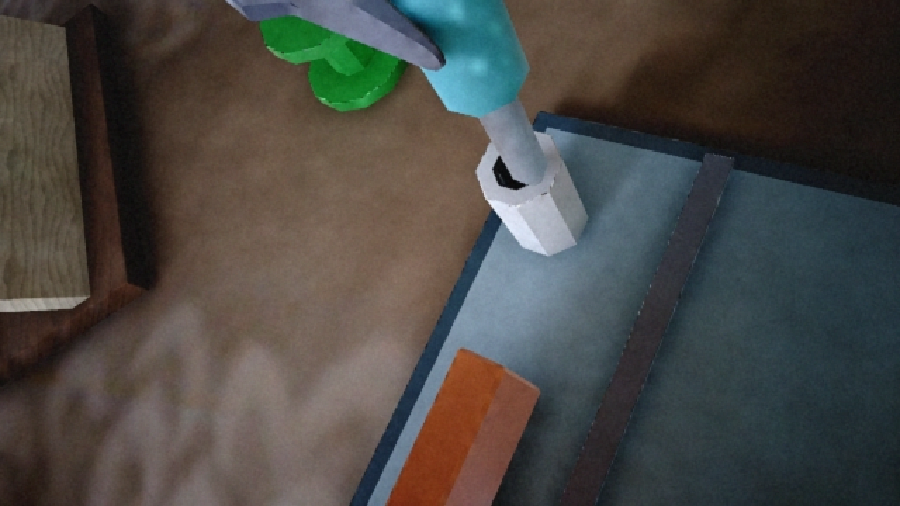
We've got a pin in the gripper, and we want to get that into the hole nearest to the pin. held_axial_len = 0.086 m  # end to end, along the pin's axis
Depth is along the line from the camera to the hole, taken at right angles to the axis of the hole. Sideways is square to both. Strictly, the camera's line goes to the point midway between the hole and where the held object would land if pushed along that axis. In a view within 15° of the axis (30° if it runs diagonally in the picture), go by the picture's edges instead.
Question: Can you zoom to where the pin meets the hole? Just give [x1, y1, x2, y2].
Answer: [450, 90, 620, 260]
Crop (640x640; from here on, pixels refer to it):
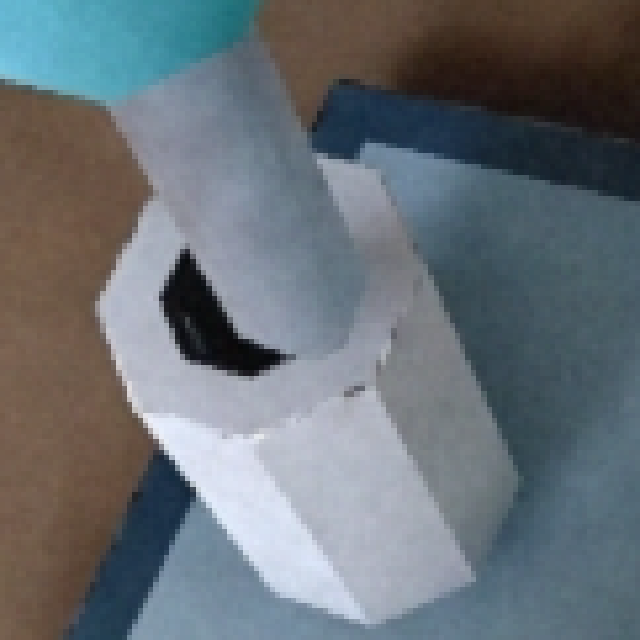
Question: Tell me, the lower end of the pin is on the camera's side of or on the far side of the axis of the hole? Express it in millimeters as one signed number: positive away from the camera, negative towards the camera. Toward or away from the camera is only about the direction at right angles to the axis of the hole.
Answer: -7.0
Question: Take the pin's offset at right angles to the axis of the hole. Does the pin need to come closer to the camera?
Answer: No.
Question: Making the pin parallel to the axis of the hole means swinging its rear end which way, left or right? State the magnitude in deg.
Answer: 1° left
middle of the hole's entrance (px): [255, 286]
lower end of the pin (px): [316, 326]
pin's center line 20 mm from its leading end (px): [235, 168]
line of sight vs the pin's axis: 32°
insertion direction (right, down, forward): [0.38, 0.35, 0.86]
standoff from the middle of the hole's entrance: 2.7 mm
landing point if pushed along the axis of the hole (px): [326, 344]
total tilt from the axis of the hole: 1°
